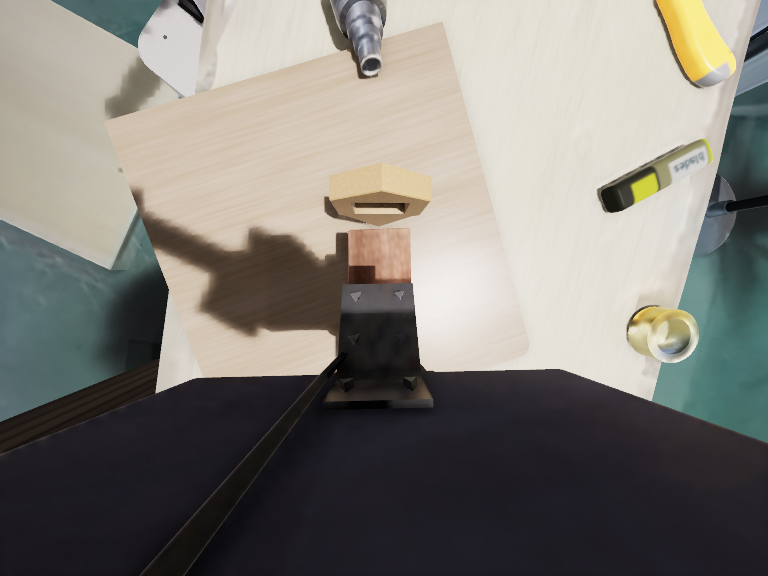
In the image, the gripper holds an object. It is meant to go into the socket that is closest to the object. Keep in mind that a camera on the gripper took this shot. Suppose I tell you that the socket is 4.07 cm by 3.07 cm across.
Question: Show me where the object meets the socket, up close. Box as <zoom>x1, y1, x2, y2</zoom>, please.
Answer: <zoom>320, 140, 470, 290</zoom>
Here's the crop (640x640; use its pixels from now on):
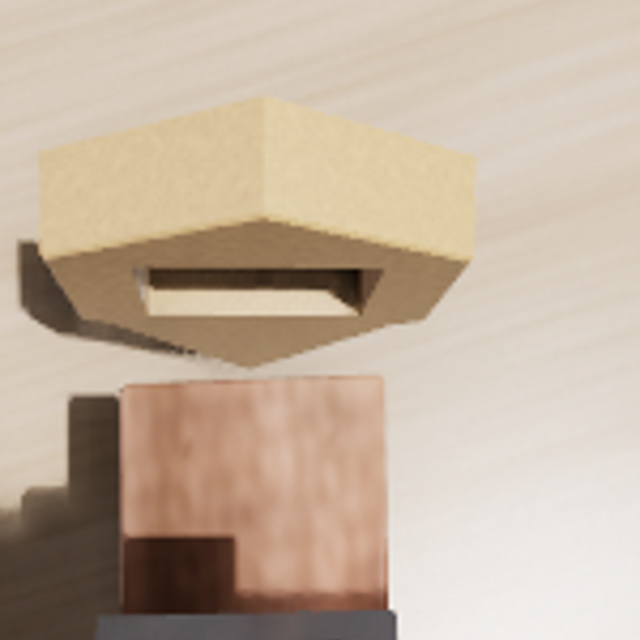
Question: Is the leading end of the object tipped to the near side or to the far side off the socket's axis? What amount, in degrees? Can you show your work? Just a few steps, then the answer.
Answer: If it were straight, the object would be seen about 81° from end-on
It's seen about 75° from end-on
Its rear end leans 81 - 75 = 6° to the near side, so its leading end points to the far side
Final answer: Far side, 6 deg
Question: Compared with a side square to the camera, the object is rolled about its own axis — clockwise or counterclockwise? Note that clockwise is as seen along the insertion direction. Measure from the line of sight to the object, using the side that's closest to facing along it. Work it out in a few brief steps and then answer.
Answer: Across its leading end, its midline runs from (141, 408) to (383, 399)
Square to the camera, that would run from (139, 404) to (382, 402)
So it's rolled about 6° counterclockwise
Final answer: Counterclockwise
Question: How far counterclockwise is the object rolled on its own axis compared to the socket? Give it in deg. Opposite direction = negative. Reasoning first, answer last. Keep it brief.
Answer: Across its leading end, its midline runs from (141, 408) to (383, 399)
Matched to the socket, that would run from (138, 403) to (382, 403)
So it's rolled about 8° counterclockwise
Final answer: +8
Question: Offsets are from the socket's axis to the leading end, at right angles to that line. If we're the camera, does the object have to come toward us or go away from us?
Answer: away from us
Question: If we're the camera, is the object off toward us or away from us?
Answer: toward us
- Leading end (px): (261, 403)
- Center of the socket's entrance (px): (256, 293)
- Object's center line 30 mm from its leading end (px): (262, 586)
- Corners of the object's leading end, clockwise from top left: (119, 382), (385, 372), (382, 422), (159, 429)
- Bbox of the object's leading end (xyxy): [119, 372, 385, 429]
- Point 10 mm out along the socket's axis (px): (256, 351)
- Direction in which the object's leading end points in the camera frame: [-0.01, -1.00, 0.04]
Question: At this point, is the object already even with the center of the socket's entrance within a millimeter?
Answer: No
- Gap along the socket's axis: 21.1 mm
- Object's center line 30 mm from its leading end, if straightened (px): (262, 586)
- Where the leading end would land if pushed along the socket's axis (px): (260, 272)
